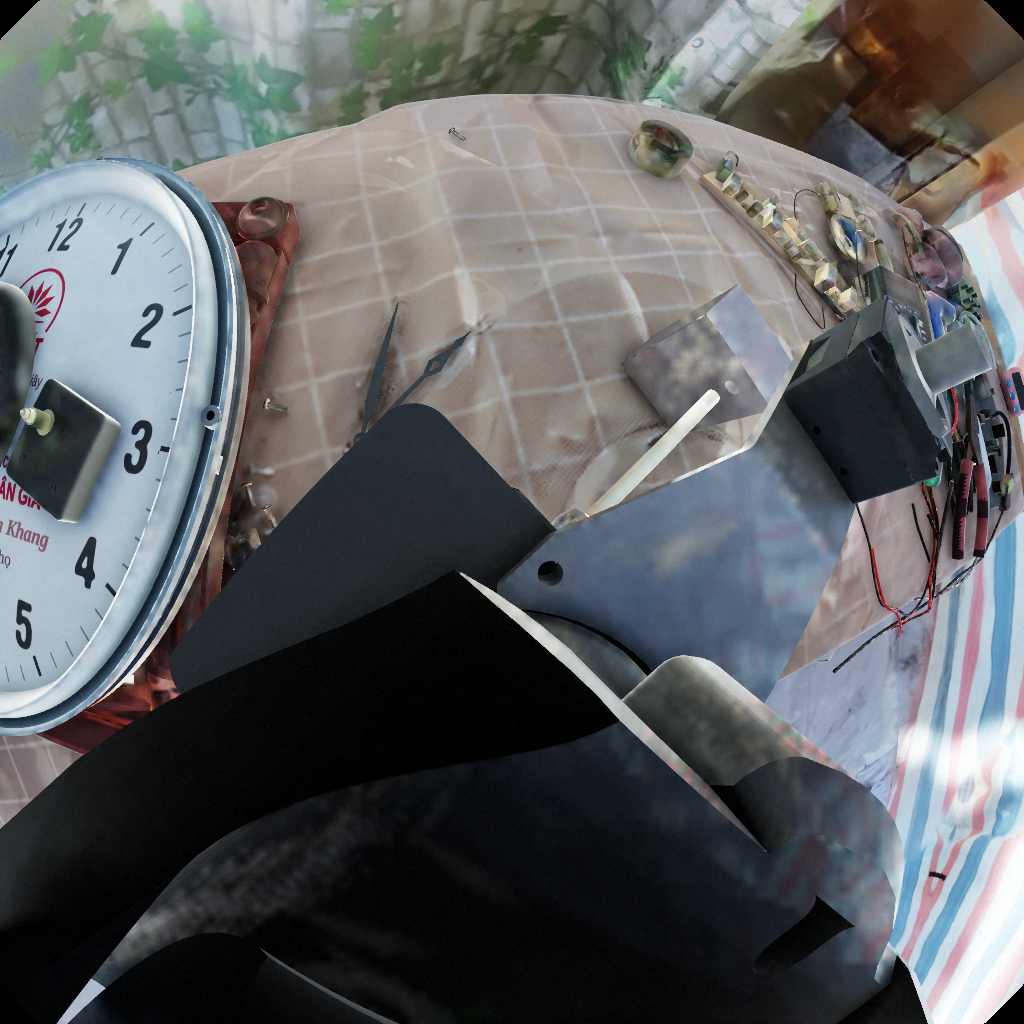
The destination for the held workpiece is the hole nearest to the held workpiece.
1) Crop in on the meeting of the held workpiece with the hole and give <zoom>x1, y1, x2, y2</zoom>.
<zoom>660, 340, 760, 440</zoom>
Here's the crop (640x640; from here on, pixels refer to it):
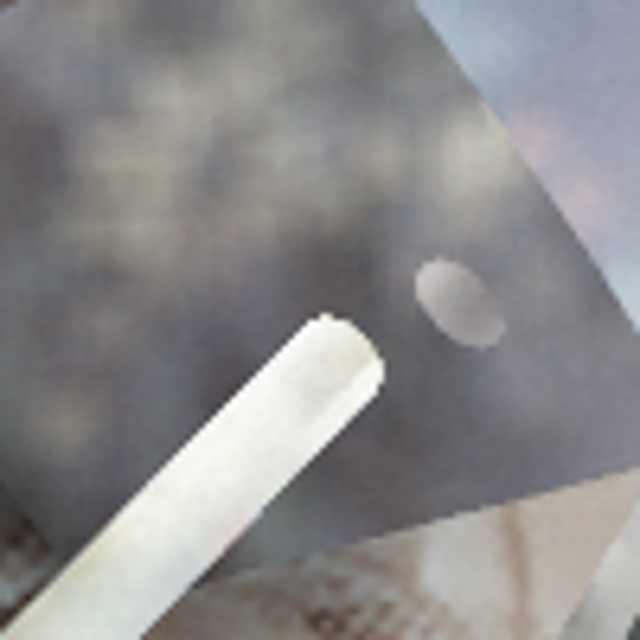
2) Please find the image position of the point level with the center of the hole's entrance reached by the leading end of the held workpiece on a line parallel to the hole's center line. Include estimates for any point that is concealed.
[422, 268]
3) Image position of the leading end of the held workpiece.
[343, 354]
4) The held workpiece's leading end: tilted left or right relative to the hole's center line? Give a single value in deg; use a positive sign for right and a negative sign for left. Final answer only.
-1
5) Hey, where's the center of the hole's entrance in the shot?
[459, 304]
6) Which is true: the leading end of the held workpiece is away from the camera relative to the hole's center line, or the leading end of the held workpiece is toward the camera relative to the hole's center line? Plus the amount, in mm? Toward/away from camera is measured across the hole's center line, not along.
0 mm
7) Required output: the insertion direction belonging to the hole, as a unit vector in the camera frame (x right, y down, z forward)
[0.71, -0.67, 0.22]
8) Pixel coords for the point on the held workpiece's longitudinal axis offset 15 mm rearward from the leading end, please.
[226, 487]
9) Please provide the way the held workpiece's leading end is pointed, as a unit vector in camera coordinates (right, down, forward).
[0.70, -0.68, 0.21]
